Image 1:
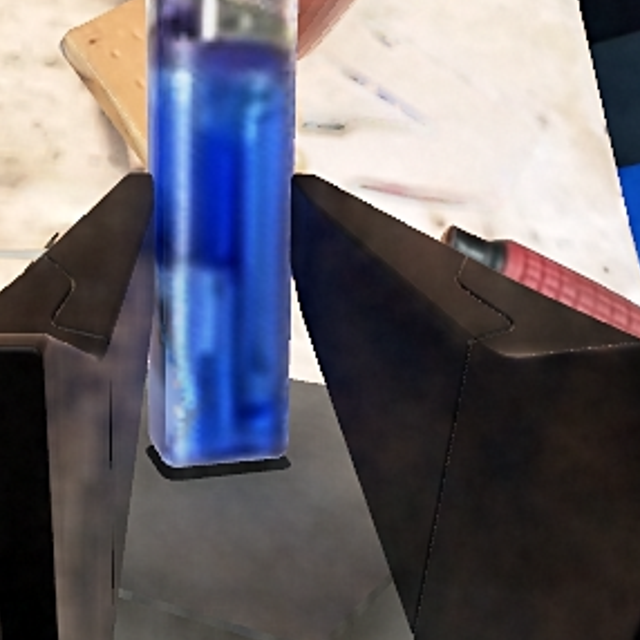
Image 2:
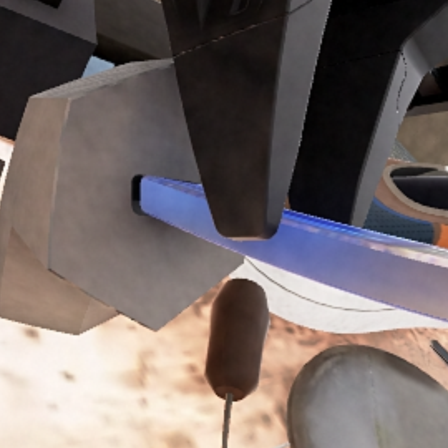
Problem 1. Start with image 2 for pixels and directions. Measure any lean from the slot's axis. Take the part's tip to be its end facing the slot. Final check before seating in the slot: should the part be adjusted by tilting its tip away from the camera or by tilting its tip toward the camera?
It should be adjusted by tilting its tip 2° away from the camera.
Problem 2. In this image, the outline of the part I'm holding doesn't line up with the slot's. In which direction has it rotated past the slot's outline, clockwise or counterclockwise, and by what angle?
Clockwise, 2°.
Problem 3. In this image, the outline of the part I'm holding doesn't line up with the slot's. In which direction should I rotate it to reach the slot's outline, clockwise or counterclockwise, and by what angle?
Counterclockwise, 2°.
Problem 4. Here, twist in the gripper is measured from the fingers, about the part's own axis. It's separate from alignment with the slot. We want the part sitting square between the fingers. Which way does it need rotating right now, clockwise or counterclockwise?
It needs rotating clockwise, by 9°.
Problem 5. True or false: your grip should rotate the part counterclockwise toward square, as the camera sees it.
False
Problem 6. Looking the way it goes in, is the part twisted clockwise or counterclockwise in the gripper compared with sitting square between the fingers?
It's twisted counterclockwise in the gripper.
